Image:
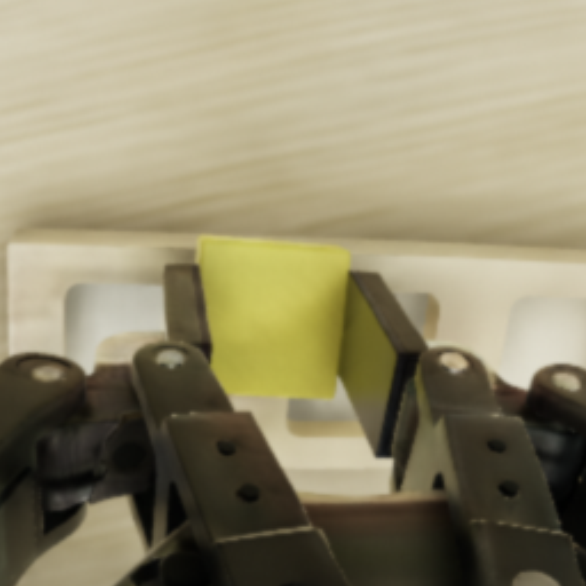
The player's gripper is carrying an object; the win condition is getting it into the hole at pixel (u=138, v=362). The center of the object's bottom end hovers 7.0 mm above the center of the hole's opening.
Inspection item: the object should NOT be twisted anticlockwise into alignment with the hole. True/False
False
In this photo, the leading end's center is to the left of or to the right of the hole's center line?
Right
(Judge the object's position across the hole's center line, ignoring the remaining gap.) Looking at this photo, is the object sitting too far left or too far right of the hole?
It's sitting too far right.
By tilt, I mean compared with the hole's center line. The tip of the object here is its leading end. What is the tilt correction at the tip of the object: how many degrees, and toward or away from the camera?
9° toward the camera
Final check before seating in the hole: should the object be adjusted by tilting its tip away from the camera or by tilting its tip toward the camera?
It should be adjusted by tilting its tip 9° toward the camera.
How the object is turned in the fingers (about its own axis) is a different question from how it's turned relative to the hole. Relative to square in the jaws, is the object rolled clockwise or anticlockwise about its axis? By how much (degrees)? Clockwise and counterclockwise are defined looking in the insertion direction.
Clockwise, 2 degrees
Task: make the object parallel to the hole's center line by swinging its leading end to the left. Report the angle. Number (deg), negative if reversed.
-3
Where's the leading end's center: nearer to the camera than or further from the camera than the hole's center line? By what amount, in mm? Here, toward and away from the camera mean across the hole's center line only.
Nearer, 8.7 mm
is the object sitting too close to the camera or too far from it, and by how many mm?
too close to the camera, 8.7 mm
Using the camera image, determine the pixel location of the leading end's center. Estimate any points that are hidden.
(262, 312)
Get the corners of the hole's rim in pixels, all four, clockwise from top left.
(63, 282), (218, 287), (208, 436), (63, 432)
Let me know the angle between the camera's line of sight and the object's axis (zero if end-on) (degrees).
14 degrees
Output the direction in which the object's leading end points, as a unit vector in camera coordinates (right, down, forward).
[-0.02, -0.17, 0.98]
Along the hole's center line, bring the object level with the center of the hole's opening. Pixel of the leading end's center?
(258, 302)
